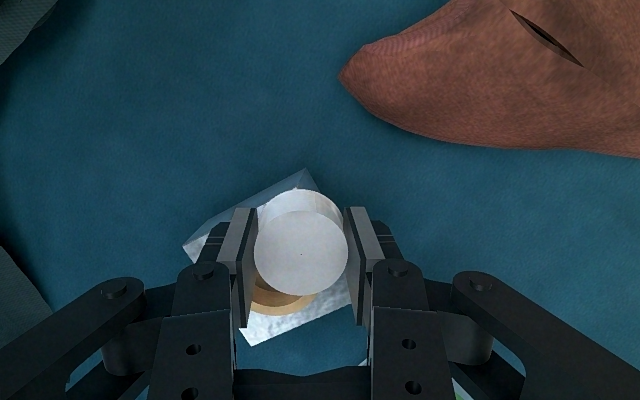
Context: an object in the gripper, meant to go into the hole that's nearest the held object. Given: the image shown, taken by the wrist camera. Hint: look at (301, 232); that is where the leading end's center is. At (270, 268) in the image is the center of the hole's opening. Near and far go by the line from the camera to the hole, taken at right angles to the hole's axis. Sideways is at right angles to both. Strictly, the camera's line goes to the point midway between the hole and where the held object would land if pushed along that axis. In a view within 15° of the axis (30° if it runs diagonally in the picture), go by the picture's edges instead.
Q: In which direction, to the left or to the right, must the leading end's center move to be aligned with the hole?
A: Left

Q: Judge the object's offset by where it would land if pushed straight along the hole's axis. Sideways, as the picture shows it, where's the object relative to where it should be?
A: Too far right

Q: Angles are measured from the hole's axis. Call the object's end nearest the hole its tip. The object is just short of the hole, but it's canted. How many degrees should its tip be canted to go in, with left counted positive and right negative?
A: -7°

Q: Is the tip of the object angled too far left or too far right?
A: Too far left

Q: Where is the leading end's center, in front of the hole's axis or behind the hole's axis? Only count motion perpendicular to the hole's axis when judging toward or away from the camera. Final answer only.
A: In front
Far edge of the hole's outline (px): (257, 303)
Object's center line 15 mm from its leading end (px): (301, 249)
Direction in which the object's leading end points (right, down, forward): [-0.04, -0.31, 0.95]
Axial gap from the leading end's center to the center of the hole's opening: 2.9 mm
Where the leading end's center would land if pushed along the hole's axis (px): (302, 229)
